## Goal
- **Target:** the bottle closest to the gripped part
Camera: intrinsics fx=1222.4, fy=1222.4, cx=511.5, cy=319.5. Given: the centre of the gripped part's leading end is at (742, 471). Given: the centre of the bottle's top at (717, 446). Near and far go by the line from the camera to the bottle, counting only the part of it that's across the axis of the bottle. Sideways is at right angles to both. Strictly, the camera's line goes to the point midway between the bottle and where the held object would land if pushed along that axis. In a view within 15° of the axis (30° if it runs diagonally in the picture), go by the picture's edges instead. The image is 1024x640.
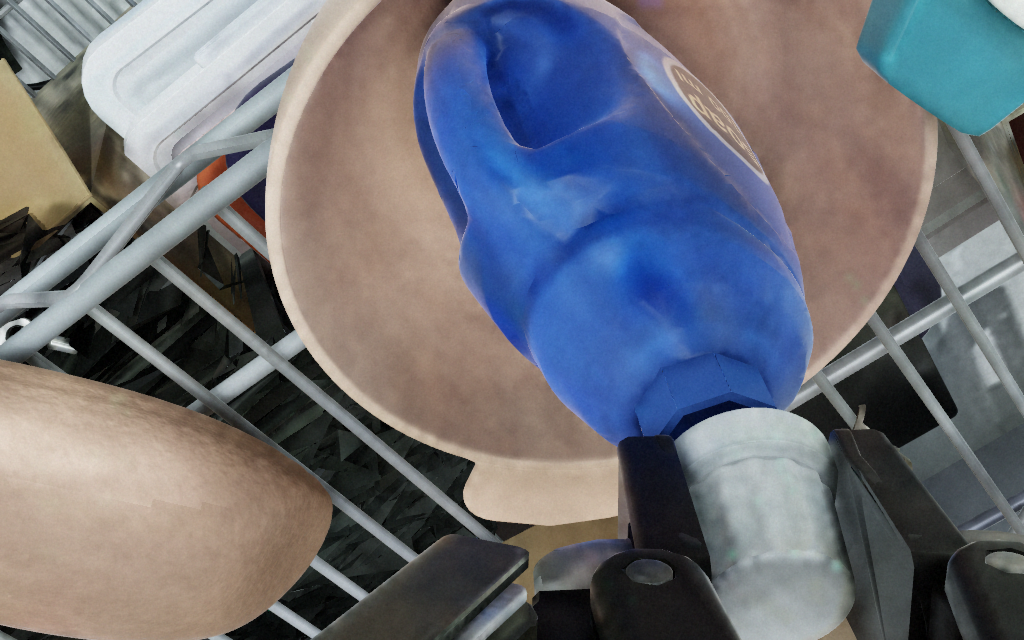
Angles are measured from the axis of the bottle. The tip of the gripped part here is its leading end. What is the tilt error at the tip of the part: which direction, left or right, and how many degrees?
Right, 5.7°
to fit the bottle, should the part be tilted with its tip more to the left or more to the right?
left
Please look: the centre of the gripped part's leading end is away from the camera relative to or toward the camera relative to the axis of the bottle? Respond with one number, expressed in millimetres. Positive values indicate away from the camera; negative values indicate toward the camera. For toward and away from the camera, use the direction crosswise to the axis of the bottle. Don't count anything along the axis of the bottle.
3.7
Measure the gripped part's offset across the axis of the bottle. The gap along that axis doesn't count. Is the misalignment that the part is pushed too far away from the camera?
Yes
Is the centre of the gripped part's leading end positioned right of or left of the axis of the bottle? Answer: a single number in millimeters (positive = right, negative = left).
1.8
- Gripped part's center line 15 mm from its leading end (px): (764, 555)
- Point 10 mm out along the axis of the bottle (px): (738, 498)
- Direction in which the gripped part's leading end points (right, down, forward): [-0.04, -0.63, 0.78]
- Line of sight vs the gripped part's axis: 47.4°
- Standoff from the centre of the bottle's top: 2.5 mm
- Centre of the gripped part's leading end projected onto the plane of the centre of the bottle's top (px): (737, 458)
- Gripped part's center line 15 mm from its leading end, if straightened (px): (776, 552)
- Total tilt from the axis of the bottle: 5.7°
